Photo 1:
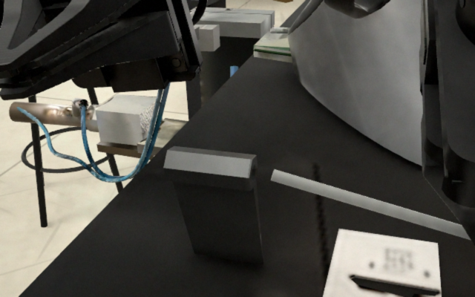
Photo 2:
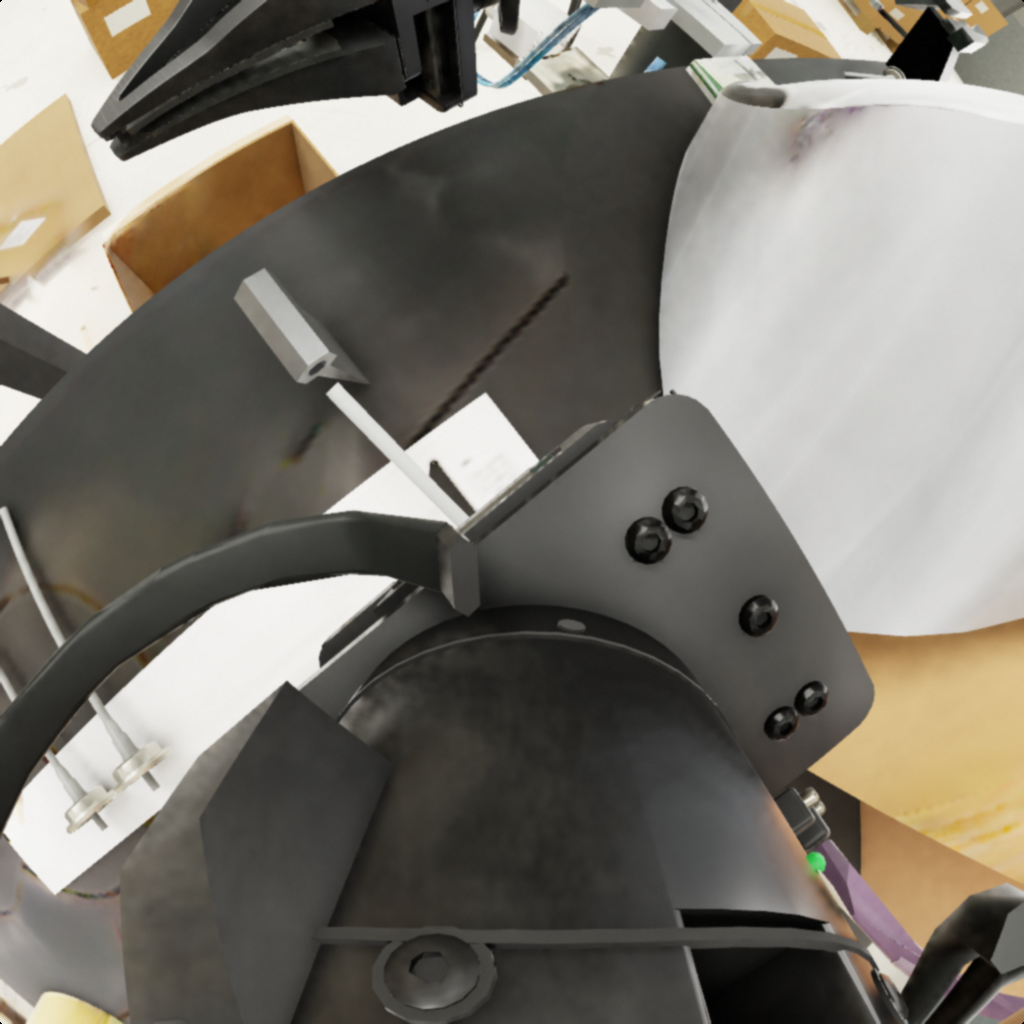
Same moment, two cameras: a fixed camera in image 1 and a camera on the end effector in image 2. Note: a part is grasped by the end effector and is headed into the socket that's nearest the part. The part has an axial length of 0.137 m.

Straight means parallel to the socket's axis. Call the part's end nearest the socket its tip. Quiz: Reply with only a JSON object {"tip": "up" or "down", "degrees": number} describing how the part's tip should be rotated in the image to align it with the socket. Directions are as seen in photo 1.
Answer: {"tip": "down", "degrees": 10}
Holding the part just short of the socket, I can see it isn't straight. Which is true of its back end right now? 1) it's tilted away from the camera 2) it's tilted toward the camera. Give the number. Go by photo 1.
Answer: 1
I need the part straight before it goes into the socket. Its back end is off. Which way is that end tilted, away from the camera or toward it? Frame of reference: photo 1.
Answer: Away from the camera.
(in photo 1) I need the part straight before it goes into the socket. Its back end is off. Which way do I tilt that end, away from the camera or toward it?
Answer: Toward the camera.
